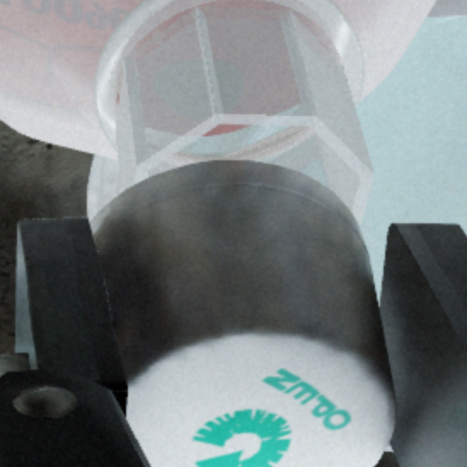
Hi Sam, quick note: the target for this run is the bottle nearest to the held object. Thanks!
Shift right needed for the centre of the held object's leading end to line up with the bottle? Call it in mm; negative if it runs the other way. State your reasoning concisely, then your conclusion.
Leading end at (215, 272), bottle at (248, 207)
Gap along the axis ≈ 5.6 mm
Pushed straight on, it lands at (210, 238)
Its miss has a component of 42.9 px left
Scale that way ≈ 9.04 px/mm
Offset = 42.9 / 9.04 = 4.7 mm
Final answer: +4.7

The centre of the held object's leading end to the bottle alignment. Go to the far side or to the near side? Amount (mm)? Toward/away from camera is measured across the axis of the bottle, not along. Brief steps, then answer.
Leading end at (215, 272), bottle at (248, 207)
Gap along the axis ≈ 5.6 mm
Pushed straight on, it lands at (210, 238)
Its miss has a component of 23.9 px to the far side
Scale that way ≈ 6.58 px/mm
Offset = 23.9 / 6.58 = 3.6 mm
Final answer: 3.6 mm to the near side

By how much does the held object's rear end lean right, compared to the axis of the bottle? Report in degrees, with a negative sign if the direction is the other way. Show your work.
Leading end at (215, 272)
20 mm back along its center line: (238, 409)
If it were straight, that would be at (238, 409)
The difference has a component of 0.2 px right
At about 10.02 px/mm, that's 0.2 / 10.02 = 0.0 mm
Its rear end leans asin(0.0 / 20) = 0° that way
Final answer: 0

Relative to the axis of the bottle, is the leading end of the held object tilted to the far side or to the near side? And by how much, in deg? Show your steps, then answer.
If it were straight, the held object would be seen about 44° from end-on
It's seen about 44° from end-on
Its rear end leans 44 - 44 = 0°
Final answer: 0°
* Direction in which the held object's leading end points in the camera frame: [0.00, -0.64, 0.77]
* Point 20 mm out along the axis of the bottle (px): (273, 337)
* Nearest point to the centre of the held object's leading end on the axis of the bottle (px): (254, 241)
